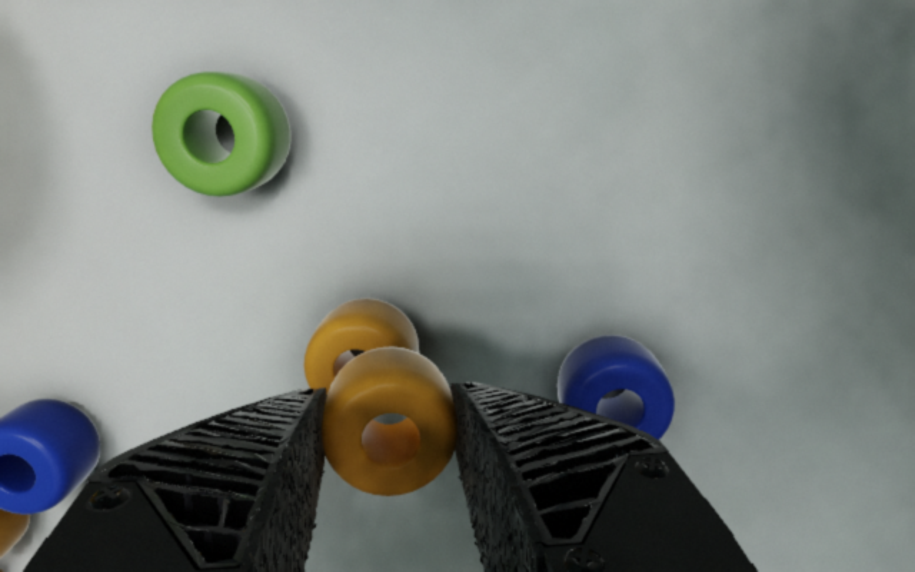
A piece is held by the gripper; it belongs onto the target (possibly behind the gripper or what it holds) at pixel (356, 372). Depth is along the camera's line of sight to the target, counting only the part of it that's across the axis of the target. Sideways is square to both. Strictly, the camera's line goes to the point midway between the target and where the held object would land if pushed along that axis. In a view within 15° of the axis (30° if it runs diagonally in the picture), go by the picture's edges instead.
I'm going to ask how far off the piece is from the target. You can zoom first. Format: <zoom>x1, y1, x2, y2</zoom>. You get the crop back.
<zoom>220, 210, 550, 540</zoom>
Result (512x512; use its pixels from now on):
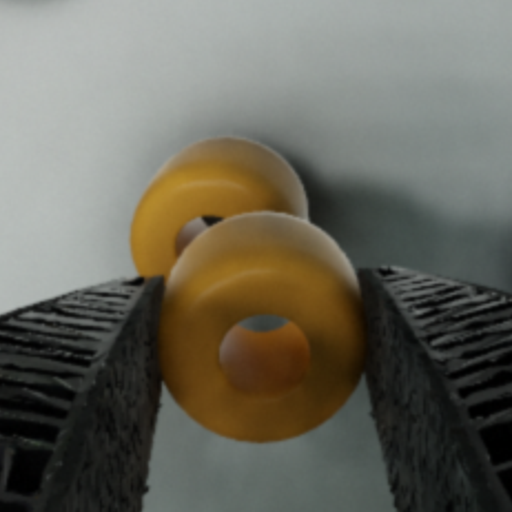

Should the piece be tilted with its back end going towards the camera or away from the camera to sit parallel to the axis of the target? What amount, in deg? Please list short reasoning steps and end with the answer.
Leading end at (262, 294)
10 mm back along its center line: (263, 325)
If it were straight, that would be at (251, 327)
The difference has a component of 5.7 px towards the camera
At about 6.51 px/mm, that's 5.7 / 6.51 = 0.9 mm
Its back end leans asin(0.9 / 10) = 5° that way, so its leading end points away from the camera
Final answer: 5° away

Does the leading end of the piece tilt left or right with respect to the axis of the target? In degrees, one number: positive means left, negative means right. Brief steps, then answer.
Leading end at (262, 294)
10 mm back along its center line: (263, 325)
If it were straight, that would be at (251, 327)
The difference has a component of 10.0 px right
At about 7.29 px/mm, that's 10.0 / 7.29 = 1.4 mm
Its back end leans asin(1.4 / 10) = 8° that way, so its leading end points left
Final answer: 8
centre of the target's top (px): (211, 251)
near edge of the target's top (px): (238, 179)
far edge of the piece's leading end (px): (232, 372)
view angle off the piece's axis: 25°
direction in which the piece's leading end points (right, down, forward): [-0.12, -0.26, 0.96]
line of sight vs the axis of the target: 27°
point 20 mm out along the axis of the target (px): (183, 311)
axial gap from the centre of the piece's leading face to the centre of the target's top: 11.7 mm
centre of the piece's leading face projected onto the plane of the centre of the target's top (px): (273, 260)
